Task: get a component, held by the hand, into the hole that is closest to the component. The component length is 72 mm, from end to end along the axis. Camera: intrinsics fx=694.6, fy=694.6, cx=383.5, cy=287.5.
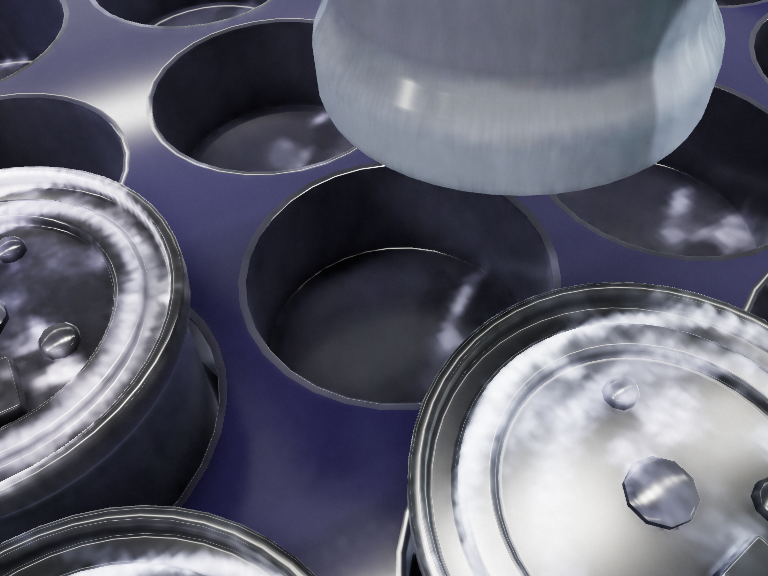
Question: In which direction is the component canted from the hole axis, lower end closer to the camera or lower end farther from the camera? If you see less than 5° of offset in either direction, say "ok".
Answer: ok
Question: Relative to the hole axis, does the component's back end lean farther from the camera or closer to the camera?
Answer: farther
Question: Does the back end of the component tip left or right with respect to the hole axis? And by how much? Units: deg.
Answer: 2° left
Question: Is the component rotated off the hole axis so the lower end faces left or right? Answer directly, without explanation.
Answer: right
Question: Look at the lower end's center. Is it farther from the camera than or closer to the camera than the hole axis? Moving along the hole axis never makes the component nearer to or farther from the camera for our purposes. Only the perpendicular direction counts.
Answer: farther
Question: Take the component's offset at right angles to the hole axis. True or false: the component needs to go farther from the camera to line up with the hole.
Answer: False
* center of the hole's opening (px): x=399, y=268
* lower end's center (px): x=506, y=73
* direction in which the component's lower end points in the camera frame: [0.05, 0.66, 0.75]
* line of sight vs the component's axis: 58°
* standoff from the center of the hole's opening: 50.0 mm
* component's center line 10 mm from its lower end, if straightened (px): x=513, y=24
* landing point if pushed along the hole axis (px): x=482, y=248
